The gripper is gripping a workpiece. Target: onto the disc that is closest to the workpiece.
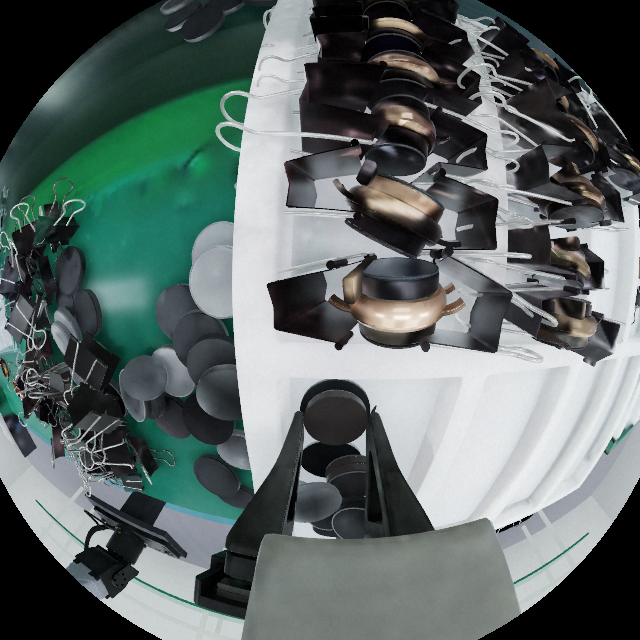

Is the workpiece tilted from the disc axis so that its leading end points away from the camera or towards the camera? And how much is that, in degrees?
0°
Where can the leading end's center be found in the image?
(335, 415)
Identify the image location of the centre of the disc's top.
(335, 412)
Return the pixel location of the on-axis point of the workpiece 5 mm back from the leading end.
(335, 420)
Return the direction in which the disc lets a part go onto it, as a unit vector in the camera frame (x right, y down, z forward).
[0.03, -0.25, 0.97]
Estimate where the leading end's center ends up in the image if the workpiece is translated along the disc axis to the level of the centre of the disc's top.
(335, 412)
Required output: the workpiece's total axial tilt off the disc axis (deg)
1
